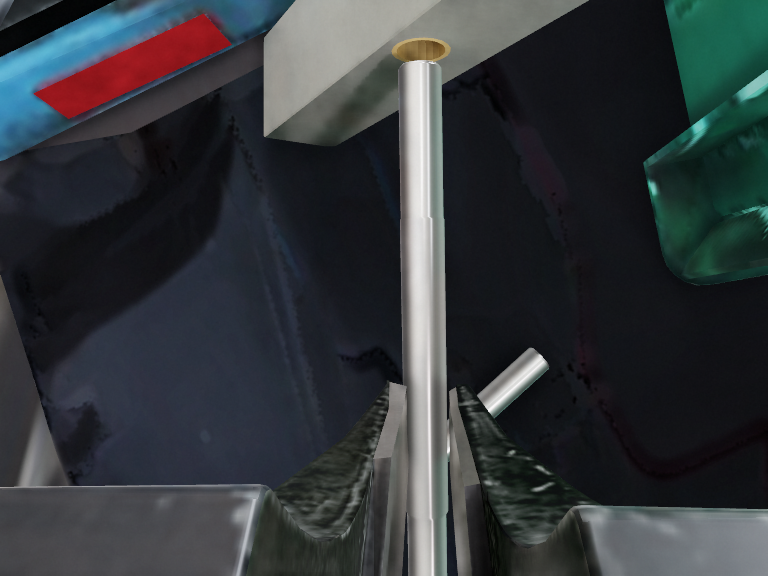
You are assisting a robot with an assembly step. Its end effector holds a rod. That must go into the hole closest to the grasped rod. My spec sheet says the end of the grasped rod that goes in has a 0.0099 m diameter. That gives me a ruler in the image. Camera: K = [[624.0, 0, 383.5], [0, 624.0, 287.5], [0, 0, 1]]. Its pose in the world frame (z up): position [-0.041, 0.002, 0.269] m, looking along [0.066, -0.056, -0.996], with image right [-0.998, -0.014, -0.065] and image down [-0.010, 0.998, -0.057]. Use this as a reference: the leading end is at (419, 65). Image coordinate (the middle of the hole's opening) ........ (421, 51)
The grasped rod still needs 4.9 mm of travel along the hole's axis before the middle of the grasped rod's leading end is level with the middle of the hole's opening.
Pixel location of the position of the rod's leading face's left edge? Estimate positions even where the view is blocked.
(397, 66)

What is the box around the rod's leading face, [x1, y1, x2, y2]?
[398, 58, 441, 71]

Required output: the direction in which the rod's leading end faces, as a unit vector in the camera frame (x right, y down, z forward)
[-0.02, -1.00, -0.06]

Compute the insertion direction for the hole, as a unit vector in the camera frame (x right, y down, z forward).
[-0.01, -1.00, 0.06]

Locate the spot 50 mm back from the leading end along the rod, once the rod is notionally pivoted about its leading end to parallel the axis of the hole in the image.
(422, 283)

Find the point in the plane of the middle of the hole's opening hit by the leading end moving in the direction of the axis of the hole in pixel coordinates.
(419, 44)

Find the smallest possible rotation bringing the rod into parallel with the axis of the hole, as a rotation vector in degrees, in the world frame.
[7, 0, 0]

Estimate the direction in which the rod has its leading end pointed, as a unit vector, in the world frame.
[0.03, -0.99, 0.12]

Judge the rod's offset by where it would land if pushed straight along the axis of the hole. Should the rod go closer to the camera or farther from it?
Farther

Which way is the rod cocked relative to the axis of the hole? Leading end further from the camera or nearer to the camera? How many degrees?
nearer, 7 degrees

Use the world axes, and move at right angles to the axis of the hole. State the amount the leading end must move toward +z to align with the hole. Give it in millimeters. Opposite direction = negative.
-3.4

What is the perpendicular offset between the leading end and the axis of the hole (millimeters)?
3.4 mm
